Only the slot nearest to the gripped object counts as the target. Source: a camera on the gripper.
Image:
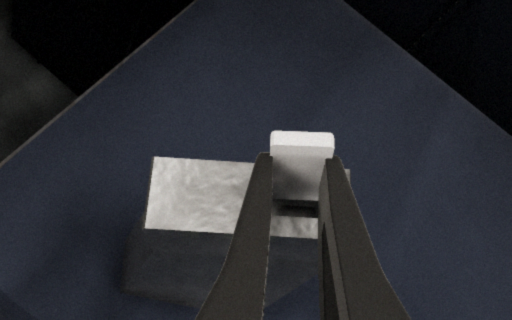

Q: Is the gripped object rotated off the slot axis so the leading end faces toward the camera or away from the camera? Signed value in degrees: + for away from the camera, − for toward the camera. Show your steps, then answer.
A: If it were straight, the gripped object would be seen about 21° from end-on
It's seen about 26° from end-on
Its back end leans 26 - 21 = 5° away from the camera, so its leading end points toward the camera
So: -5
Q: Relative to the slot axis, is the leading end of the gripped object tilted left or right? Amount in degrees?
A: Right, 5°
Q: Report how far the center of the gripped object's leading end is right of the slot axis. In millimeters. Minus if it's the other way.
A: 0.5
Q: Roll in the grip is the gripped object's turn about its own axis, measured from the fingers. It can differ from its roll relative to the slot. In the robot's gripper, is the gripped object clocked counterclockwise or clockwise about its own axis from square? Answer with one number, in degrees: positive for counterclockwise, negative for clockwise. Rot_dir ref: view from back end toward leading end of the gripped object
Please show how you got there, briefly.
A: Across its leading end, its midline runs from (268, 191) to (321, 193)
Square in the fingers, that would run from (268, 192) to (321, 193)
So it's rolled about 1° clockwise
So: -1
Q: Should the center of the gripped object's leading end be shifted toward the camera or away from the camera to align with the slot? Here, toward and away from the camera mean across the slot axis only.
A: Toward
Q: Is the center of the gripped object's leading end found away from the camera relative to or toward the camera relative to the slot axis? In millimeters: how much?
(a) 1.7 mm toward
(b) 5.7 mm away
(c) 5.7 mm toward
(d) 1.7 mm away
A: d
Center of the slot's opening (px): (290, 200)
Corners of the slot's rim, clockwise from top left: (256, 182), (325, 187), (325, 218), (254, 214)
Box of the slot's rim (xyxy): [254, 182, 325, 218]
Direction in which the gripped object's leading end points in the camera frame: [0.00, 0.48, 0.88]
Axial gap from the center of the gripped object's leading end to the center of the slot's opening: 2.1 mm
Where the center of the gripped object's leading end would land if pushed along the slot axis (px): (294, 195)
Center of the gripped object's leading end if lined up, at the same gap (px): (291, 198)
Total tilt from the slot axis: 6°
